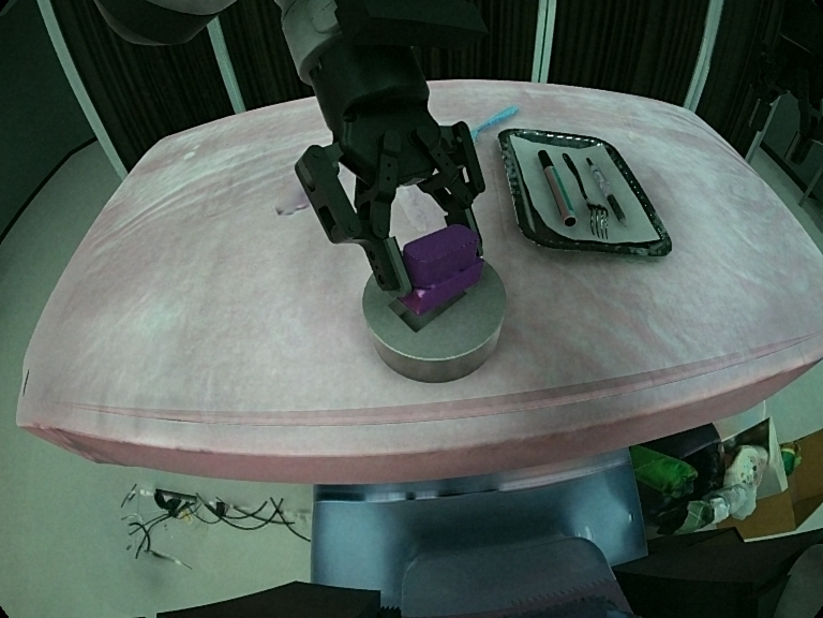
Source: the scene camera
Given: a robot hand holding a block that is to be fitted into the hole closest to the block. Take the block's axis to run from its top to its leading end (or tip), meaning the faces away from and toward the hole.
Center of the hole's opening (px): (434, 294)
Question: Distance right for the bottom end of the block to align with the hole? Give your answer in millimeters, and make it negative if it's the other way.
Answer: -2
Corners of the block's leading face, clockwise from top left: (388, 291), (451, 260), (480, 280), (419, 316)
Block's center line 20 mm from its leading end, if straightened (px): (436, 267)
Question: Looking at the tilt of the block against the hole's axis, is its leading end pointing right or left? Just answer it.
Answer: Left
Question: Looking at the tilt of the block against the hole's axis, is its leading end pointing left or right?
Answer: Left
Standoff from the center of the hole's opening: 12 mm
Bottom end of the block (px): (436, 285)
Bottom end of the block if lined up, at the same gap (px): (433, 284)
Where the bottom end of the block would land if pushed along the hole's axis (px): (436, 295)
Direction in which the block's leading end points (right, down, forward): [-0.07, 0.72, 0.69]
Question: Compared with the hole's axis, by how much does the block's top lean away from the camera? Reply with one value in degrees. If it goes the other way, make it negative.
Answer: 12
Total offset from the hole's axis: 2 mm
